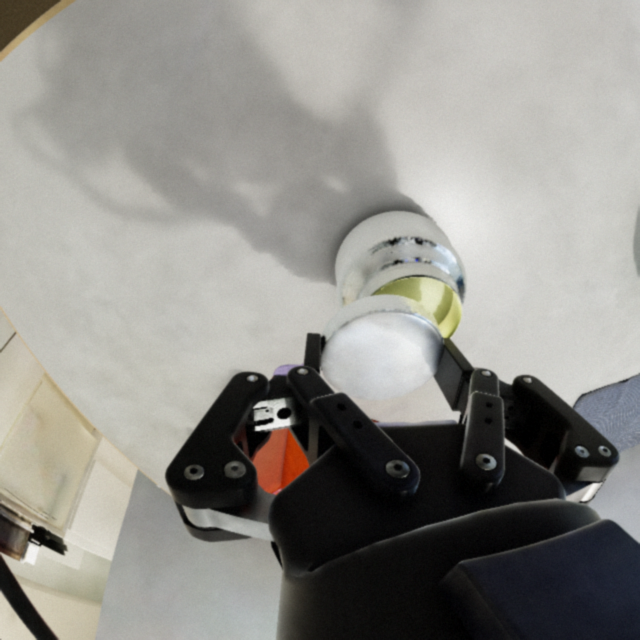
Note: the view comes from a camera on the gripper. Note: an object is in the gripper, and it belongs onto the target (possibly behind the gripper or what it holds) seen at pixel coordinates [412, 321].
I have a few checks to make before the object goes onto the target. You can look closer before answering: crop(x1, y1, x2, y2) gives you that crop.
crop(280, 170, 540, 430)
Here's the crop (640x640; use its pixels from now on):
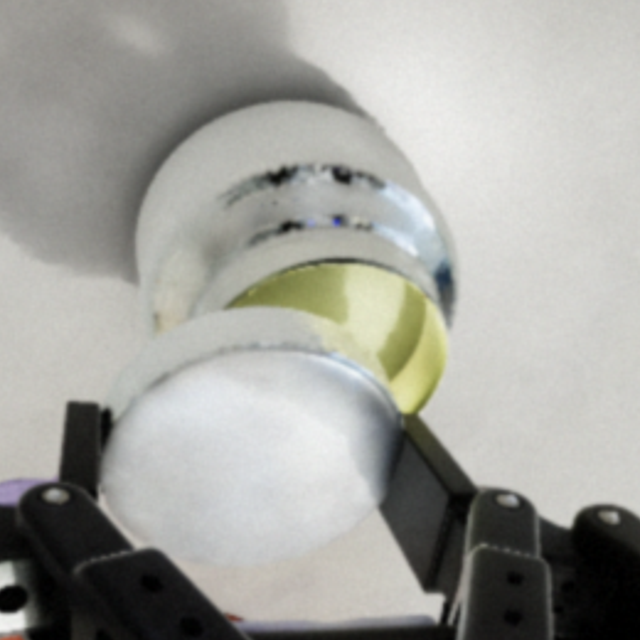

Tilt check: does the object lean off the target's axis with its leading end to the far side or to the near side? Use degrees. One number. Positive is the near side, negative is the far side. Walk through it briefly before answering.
If it were straight, the object would be seen about 44° from end-on
It's seen about 43° from end-on
Its rear end leans 44 - 43 = 1° to the near side, so its leading end points to the far side
Answer: -1

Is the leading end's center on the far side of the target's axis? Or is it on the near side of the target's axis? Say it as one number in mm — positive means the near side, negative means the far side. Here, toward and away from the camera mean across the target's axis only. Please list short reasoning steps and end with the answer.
Leading end at [247, 430], target at [325, 372]
Gap along the axis ≈ 9.3 mm
Pushed straight on, it lands at [242, 402]
Its miss has a component of 10.1 px to the far side
Scale that way ≈ 3.39 px/mm
Offset = 10.1 / 3.39 = 3.0 mm
Answer: -3.0

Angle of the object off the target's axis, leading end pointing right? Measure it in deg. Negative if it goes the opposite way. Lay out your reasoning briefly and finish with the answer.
Leading end at [247, 430]
10 mm back along its center line: [253, 463]
If it were straight, that would be at [252, 464]
The difference has a component of 1.0 px right
At about 4.86 px/mm, that's 1.0 / 4.86 = 0.2 mm
Its rear end leans asin(0.2 / 10) = 1° that way, so its leading end points left
Answer: -1

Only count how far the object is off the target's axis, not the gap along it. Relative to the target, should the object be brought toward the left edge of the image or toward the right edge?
It should be brought toward the right edge.

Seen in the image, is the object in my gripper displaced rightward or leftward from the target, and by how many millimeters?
Leftward, 19.3 mm
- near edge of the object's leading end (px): [214, 311]
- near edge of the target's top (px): [304, 263]
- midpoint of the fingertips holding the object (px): [244, 439]
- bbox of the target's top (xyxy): [195, 262, 449, 464]
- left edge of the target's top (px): [197, 402]
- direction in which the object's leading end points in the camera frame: [0.02, -0.61, 0.79]
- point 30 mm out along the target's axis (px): [353, 472]
